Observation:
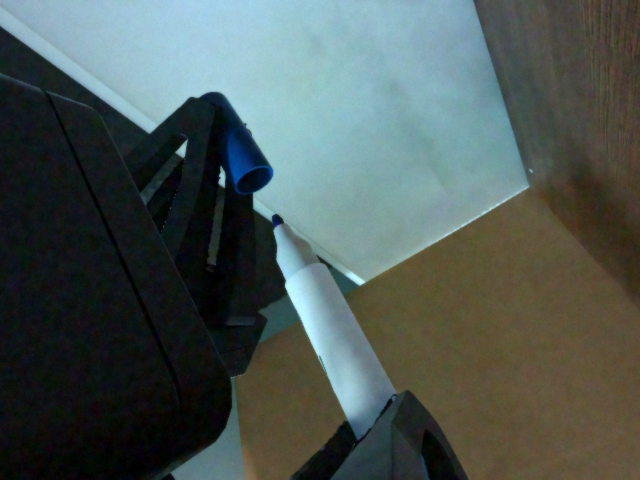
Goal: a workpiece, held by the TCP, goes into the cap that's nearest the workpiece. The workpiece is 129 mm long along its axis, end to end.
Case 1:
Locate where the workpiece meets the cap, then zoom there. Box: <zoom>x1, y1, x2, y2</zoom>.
<zoom>170, 100, 350, 280</zoom>
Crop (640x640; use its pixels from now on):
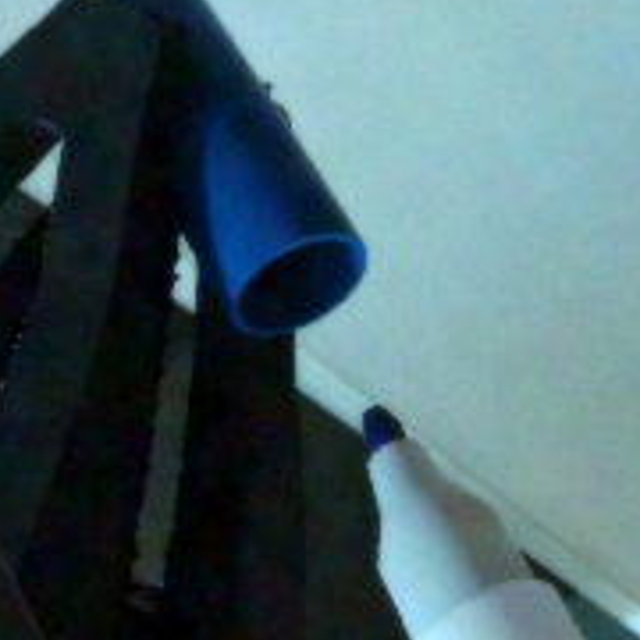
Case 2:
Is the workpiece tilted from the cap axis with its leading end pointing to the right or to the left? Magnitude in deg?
Right, 3.1 degrees
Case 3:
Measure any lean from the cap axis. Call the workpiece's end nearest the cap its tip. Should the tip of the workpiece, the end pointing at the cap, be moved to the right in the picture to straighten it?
No
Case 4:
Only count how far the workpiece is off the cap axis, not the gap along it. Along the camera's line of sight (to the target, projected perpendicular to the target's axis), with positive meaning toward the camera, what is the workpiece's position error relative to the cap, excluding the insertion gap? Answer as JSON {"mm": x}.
{"mm": -8.3}
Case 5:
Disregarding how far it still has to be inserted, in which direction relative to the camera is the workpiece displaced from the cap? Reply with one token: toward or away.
away
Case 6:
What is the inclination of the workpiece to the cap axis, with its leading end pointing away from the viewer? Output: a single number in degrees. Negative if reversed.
7.5
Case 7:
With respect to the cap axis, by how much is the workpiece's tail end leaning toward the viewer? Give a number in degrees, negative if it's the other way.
7.5
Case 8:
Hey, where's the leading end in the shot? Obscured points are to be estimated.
(370, 408)
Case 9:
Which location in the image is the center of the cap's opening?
(300, 286)
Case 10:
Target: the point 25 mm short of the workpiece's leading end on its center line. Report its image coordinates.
(471, 605)
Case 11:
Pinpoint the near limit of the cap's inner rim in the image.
(281, 254)
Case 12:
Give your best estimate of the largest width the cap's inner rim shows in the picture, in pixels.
135 px
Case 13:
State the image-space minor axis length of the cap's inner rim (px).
71 px
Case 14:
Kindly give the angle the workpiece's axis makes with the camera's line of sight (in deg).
56.7 degrees
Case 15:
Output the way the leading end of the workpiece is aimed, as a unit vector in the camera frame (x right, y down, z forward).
[-0.43, -0.77, 0.46]
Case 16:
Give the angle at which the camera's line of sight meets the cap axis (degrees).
59.0 degrees
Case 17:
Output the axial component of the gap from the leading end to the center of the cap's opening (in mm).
11.5 mm
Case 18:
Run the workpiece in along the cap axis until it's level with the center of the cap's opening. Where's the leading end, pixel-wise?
(319, 323)
